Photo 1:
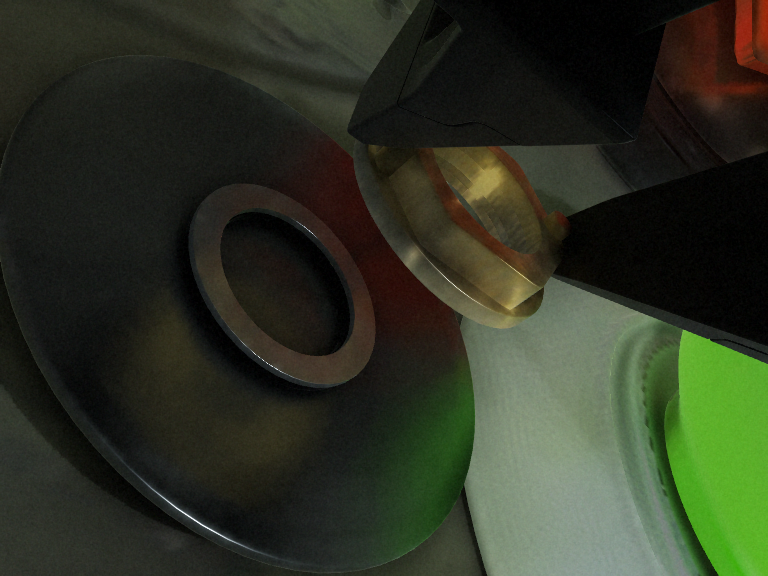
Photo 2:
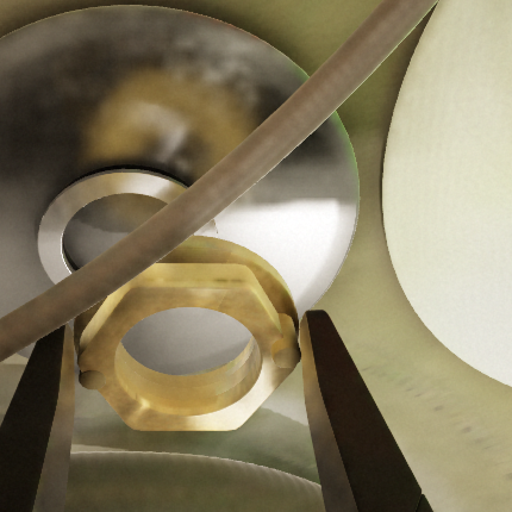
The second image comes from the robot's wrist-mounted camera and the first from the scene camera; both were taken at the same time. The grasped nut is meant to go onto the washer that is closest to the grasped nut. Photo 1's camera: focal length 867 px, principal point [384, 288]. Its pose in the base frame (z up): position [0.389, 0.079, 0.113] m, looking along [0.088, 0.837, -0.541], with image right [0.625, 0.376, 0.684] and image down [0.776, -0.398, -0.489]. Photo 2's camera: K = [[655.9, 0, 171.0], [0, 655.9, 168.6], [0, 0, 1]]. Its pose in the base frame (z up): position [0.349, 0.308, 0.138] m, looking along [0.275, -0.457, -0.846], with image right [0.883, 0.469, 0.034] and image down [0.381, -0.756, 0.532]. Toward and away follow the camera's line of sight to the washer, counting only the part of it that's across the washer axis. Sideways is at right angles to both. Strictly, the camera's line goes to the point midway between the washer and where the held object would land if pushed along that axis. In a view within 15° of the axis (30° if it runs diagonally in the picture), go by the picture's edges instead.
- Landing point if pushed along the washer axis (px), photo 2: [179, 237]
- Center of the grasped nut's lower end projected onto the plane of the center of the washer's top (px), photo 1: [341, 299]

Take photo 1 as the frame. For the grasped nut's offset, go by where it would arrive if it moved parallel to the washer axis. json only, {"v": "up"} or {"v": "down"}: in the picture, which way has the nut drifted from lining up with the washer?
{"v": "down"}
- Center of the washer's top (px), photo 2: [128, 248]
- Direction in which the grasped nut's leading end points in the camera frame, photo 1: [-0.67, 0.54, 0.51]
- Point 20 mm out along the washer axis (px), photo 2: [126, 305]

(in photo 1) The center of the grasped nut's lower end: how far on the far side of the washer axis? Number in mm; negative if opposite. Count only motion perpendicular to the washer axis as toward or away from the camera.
9.2
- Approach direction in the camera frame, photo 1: [-0.68, 0.49, 0.54]
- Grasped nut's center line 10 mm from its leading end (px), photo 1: [485, 191]
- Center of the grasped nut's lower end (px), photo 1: [445, 223]
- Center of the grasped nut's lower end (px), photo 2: [185, 325]
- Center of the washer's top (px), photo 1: [291, 279]
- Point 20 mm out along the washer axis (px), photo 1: [360, 225]

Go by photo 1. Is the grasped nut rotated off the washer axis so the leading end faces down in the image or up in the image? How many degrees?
Down, 3 degrees

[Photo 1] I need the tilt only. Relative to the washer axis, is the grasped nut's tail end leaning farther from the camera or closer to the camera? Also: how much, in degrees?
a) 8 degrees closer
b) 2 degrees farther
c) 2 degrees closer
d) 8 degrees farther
b
